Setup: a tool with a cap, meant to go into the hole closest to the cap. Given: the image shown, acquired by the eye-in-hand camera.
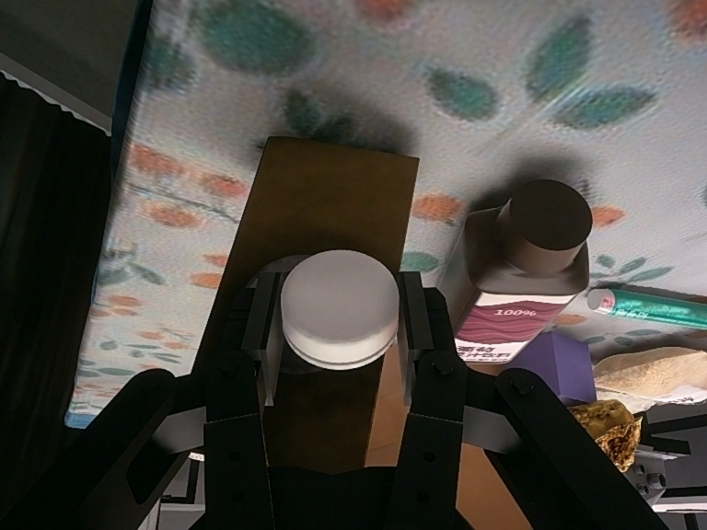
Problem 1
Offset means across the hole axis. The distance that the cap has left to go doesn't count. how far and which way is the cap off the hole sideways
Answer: 13 mm right

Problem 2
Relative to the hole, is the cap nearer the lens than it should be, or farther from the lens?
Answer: Nearer

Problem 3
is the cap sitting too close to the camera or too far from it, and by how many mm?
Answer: too close to the camera, 7 mm

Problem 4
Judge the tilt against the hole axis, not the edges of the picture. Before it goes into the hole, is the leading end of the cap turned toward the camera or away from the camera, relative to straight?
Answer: toward

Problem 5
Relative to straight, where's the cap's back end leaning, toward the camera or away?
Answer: It's leaning away from the camera.

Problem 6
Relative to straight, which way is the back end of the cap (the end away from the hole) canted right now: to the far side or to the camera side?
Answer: Far side
